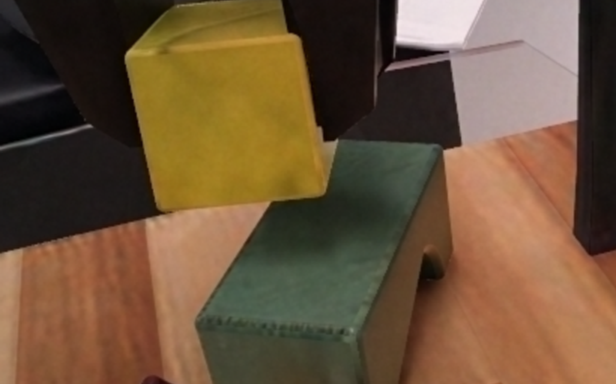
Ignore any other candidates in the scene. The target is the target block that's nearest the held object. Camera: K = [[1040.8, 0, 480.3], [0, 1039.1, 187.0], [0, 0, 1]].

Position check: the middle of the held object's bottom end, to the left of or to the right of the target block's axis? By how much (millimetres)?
11.7 mm left
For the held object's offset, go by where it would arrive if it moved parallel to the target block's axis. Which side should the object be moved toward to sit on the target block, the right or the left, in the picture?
right
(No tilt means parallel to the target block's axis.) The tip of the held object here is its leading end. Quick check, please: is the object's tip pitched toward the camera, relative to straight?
Yes
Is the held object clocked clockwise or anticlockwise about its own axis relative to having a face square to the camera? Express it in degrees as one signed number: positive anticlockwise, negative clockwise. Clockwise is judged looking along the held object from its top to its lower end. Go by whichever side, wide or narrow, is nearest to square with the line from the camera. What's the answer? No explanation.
-13
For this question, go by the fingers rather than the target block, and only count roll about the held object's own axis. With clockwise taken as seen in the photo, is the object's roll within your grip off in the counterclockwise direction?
Yes
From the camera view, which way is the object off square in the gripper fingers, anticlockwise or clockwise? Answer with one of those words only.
anticlockwise
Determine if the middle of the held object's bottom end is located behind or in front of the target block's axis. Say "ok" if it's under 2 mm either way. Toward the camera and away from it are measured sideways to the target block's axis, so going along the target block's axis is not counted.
Behind
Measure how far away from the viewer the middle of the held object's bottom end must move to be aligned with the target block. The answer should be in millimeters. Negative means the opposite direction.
-3.1
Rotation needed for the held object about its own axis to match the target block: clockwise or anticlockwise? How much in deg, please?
14 degrees clockwise
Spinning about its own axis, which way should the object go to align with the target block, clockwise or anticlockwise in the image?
It should go clockwise.
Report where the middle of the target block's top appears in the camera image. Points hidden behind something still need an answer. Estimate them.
(331, 220)
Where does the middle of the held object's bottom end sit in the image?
(255, 171)
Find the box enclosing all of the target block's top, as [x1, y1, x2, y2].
[189, 135, 444, 334]
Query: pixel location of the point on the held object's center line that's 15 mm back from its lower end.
(239, 94)
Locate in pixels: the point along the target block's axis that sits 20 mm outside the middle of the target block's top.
(314, 128)
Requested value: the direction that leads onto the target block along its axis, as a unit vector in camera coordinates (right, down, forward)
[0.07, 0.84, 0.54]
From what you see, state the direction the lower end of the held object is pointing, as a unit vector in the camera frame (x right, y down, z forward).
[0.09, 0.90, 0.42]
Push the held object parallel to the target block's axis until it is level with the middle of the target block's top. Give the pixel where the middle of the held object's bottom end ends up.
(267, 224)
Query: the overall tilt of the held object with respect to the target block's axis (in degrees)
8
